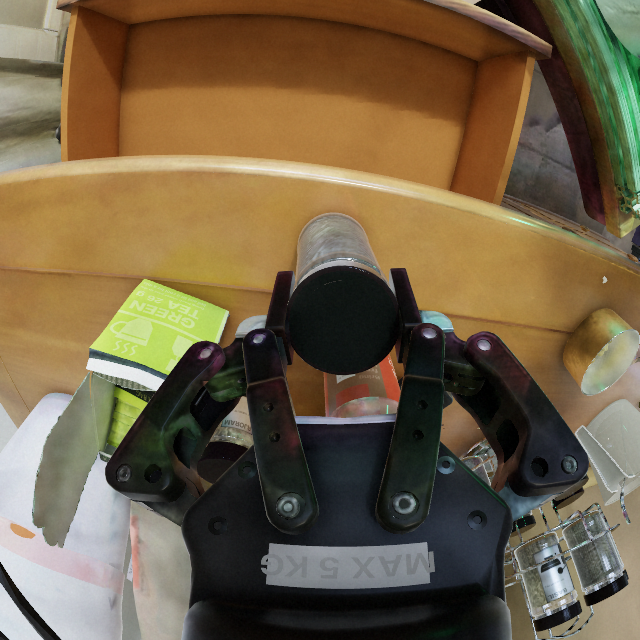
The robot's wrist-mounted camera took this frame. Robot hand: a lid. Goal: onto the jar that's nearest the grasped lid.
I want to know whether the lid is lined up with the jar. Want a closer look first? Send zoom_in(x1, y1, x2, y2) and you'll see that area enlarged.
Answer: zoom_in(260, 230, 470, 440)
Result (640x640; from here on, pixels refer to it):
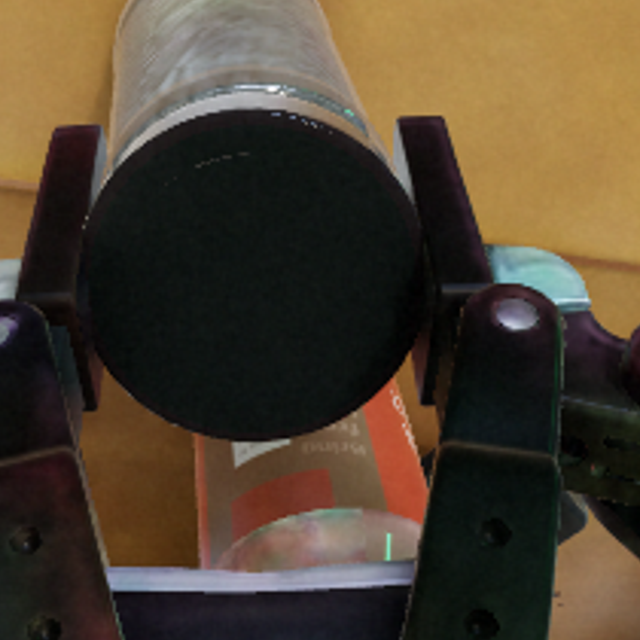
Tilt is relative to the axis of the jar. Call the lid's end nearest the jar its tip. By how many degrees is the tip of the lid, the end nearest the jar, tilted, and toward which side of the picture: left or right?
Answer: 2.8° to the right
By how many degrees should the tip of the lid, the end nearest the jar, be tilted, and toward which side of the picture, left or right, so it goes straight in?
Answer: 2.8° to the left
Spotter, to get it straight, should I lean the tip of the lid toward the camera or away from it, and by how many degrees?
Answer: Toward the camera, 15.5°
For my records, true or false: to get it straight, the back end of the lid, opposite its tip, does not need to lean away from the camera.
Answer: False
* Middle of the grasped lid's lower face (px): (252,255)
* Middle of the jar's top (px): (252,230)
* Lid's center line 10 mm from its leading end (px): (252,279)
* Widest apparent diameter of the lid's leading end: 325 px
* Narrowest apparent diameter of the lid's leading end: 308 px
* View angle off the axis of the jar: 31.9°
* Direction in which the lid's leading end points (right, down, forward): [0.07, -0.33, 0.94]
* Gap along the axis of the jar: 6 mm
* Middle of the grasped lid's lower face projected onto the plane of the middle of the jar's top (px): (249,230)
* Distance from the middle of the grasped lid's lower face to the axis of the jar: 0 mm
